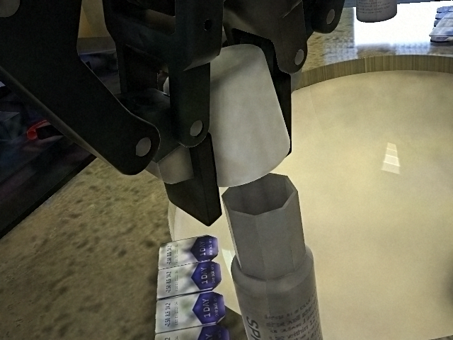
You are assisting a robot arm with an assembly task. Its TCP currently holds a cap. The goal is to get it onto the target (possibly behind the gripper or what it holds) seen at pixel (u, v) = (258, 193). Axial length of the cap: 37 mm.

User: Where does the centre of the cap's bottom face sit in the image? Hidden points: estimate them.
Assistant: (243, 159)
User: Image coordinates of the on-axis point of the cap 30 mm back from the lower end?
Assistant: (216, 84)
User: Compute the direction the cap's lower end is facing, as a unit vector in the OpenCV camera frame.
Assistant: [0.32, 0.81, 0.49]
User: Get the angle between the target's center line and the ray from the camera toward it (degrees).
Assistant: 54 deg
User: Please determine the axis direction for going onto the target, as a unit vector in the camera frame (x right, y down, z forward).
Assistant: [0.19, 0.83, 0.53]
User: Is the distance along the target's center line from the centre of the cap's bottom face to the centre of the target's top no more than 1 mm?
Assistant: no
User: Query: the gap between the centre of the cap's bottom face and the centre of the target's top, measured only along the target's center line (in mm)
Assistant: 20 mm
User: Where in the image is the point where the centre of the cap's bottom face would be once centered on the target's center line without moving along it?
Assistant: (250, 150)
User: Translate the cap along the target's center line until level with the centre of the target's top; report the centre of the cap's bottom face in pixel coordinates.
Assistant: (252, 202)
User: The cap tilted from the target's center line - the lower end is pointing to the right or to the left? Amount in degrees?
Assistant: right, 8 deg
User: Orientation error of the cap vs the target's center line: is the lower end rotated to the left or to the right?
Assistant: right
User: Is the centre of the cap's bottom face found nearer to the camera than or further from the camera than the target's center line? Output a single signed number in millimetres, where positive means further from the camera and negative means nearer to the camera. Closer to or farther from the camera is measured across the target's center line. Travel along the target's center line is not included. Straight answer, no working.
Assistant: -5
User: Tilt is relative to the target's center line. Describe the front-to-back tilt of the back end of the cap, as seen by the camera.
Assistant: Leaning away from the camera
